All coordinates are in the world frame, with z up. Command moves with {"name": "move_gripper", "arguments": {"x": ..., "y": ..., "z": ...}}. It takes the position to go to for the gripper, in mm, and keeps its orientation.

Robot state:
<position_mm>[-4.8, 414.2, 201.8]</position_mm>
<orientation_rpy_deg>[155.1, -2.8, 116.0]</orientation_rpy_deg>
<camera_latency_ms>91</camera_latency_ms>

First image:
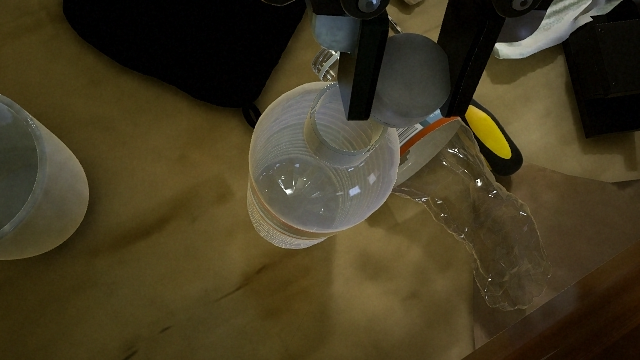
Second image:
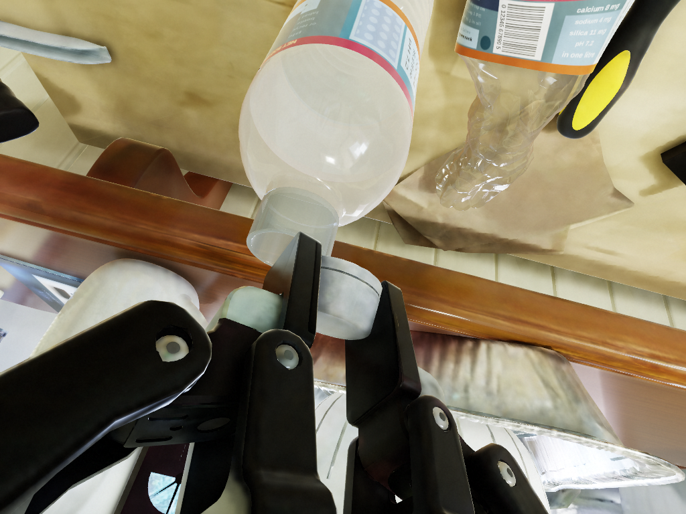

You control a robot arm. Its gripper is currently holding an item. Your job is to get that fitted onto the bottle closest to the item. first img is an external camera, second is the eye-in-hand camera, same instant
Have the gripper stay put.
{"name": "move_gripper", "arguments": {"x": -4.8, "y": 414.2, "z": 201.8}}
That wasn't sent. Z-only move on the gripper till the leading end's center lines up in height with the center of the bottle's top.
{"name": "move_gripper", "arguments": {"x": -4.8, "y": 414.2, "z": 198.3}}
